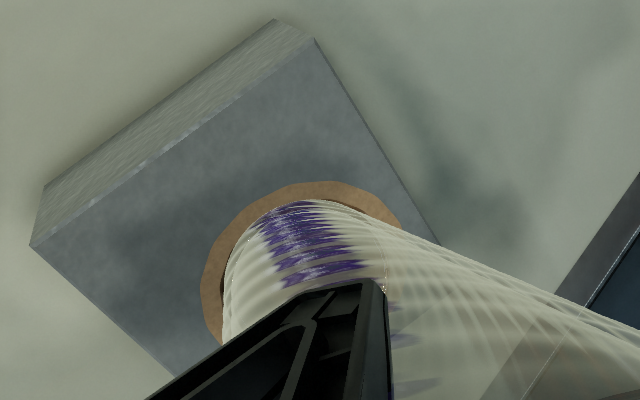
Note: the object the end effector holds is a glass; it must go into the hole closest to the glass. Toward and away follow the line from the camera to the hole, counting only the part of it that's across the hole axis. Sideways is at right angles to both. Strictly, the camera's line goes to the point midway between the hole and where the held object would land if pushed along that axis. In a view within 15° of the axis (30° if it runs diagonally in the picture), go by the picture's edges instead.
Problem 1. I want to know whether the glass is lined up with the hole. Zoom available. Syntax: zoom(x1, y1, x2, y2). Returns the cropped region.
zoom(110, 30, 480, 400)
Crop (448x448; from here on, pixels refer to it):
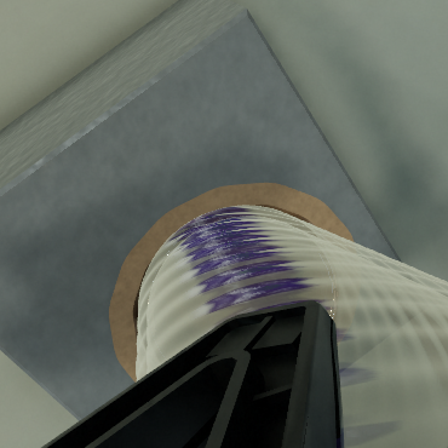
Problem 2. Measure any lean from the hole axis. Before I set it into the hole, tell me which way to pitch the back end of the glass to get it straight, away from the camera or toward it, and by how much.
Away from the camera by 12°
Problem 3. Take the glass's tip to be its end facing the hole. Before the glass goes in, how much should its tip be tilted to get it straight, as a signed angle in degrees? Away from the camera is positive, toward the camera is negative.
-12°
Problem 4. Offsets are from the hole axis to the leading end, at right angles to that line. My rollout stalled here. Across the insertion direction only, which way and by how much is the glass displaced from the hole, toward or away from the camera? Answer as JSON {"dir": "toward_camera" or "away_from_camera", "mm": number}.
{"dir": "toward_camera", "mm": 4.5}
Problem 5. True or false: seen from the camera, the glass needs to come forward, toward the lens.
False
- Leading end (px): [240, 304]
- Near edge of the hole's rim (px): [192, 222]
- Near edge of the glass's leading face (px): [189, 219]
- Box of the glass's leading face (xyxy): [137, 204, 337, 398]
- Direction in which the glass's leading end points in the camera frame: [-0.23, -0.20, 0.95]
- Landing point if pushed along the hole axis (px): [234, 294]
